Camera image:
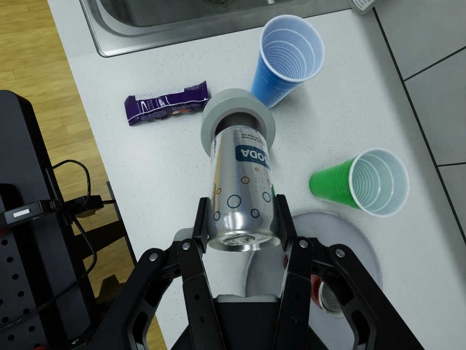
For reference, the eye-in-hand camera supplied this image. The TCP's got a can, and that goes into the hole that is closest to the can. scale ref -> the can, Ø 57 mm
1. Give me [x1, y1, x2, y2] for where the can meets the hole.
[130, 10, 390, 270]
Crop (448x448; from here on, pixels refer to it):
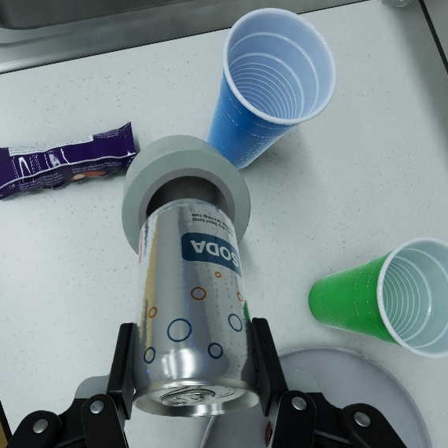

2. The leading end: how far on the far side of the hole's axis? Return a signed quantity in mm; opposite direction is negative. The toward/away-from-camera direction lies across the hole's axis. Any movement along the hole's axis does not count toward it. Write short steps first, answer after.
Leading end at (186, 227), hole at (187, 218)
Gap along the axis ≈ 30.3 mm
Pushed straight in, it lands at (180, 209)
Its miss has a component of 11.0 px closer to the camera
Scale that way ≈ 1.32 px/mm
Offset = 11.0 / 1.32 = 8.3 mm
=> -8.3

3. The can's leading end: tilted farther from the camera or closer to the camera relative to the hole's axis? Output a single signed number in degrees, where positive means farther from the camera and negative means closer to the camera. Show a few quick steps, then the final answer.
If it were straight, the can would be seen about 26° from end-on
It's seen about 45° from end-on
Its rear end leans 45 - 26 = 19° farther from the camera, so its leading end points closer to the camera
=> -19

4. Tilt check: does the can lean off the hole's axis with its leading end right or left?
right

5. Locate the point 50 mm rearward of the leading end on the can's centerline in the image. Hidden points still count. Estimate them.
(190, 295)

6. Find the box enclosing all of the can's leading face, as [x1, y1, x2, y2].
[148, 197, 224, 251]

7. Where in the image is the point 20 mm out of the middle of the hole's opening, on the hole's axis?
(191, 230)

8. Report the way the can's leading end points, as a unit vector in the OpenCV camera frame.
[-0.02, -0.82, 0.57]

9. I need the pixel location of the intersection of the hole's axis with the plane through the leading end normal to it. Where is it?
(194, 237)
